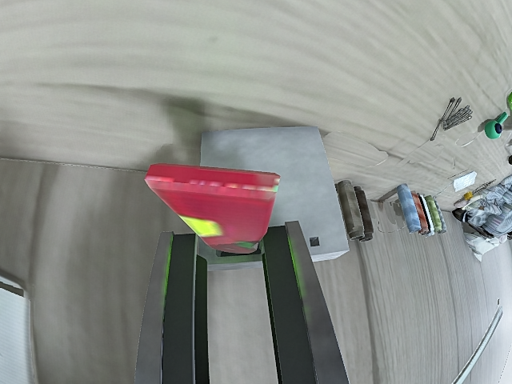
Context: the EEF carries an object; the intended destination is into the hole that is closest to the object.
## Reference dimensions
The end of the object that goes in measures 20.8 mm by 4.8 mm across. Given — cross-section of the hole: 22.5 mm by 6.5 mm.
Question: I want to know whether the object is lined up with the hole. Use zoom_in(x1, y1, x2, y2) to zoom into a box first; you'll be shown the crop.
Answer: zoom_in(180, 160, 320, 300)
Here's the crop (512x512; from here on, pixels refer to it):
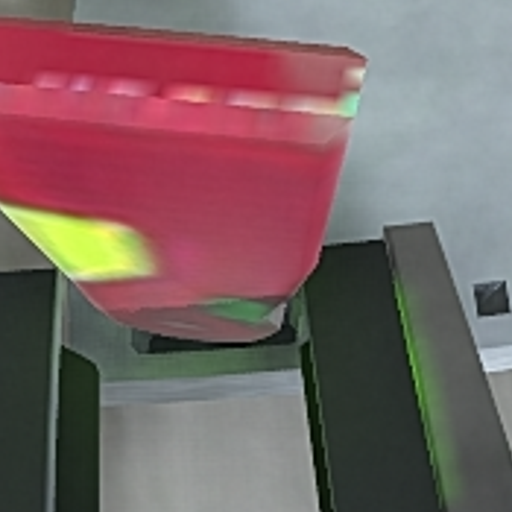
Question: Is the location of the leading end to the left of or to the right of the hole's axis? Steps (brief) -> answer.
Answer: Leading end at [198, 322], hole at [216, 325]
Gap along the axis ≈ 3.4 mm
Pushed straight in, it lands at [200, 328]
Its miss has a component of 16.2 px to the left
Scale that way ≈ 7.79 px/mm
Offset = 16.2 / 7.79 = 2.1 mm
So: Left
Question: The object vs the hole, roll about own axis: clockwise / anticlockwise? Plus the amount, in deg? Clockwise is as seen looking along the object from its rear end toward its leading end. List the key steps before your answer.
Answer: Across its leading end, its midline runs from [160, 318] to [236, 326]
Matched to the hole, that would run from [160, 325] to [236, 320]
So it's rolled about 10° clockwise
So: Clockwise, 10°
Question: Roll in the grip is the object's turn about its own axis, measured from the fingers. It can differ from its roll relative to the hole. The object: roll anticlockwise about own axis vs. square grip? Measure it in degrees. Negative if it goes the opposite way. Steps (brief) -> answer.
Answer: Across its leading end, its midline runs from [160, 318] to [236, 326]
Square in the fingers, that would run from [160, 325] to [236, 319]
So it's rolled about 11° clockwise
So: -11
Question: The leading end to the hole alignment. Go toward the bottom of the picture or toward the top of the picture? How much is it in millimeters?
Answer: Up, 0.5 mm
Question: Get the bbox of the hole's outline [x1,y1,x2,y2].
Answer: [130, 295, 302, 354]
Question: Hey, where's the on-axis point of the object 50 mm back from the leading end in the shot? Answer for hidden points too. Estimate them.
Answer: [150, 202]
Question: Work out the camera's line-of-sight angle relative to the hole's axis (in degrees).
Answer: 13°
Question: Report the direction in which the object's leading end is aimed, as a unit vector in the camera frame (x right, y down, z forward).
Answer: [-0.02, 0.39, 0.92]
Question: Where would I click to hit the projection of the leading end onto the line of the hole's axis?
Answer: [215, 319]
